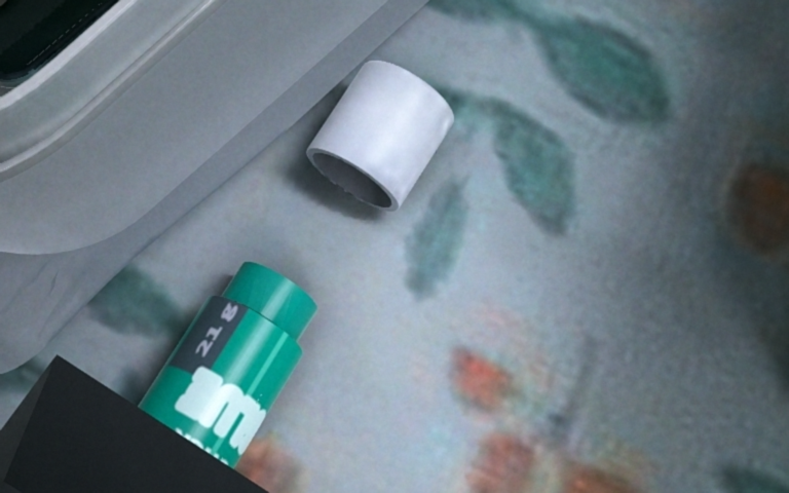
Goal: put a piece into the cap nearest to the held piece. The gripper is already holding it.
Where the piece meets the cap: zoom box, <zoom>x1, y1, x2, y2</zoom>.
<zoom>140, 70, 560, 490</zoom>
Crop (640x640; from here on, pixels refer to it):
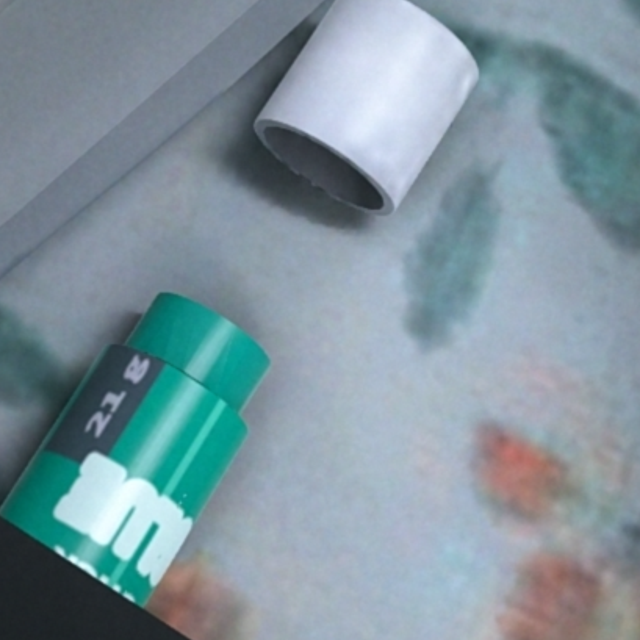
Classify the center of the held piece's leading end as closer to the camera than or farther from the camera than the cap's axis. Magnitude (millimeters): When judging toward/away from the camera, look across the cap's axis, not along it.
3 mm farther
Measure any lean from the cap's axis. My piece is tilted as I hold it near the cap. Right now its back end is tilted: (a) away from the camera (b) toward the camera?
b
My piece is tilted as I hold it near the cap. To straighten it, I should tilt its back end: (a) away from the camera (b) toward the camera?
a
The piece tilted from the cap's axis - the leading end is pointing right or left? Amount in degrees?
1° left
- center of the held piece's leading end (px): [213, 330]
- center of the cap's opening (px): [323, 168]
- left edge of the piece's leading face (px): [156, 294]
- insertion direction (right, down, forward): [0.52, -0.82, 0.23]
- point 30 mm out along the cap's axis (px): [212, 339]
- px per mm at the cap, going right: 6.9
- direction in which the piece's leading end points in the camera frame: [0.49, -0.81, 0.32]
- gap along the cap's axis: 28 mm
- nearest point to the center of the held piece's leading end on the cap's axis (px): [218, 329]
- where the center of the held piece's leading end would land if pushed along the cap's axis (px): [317, 171]
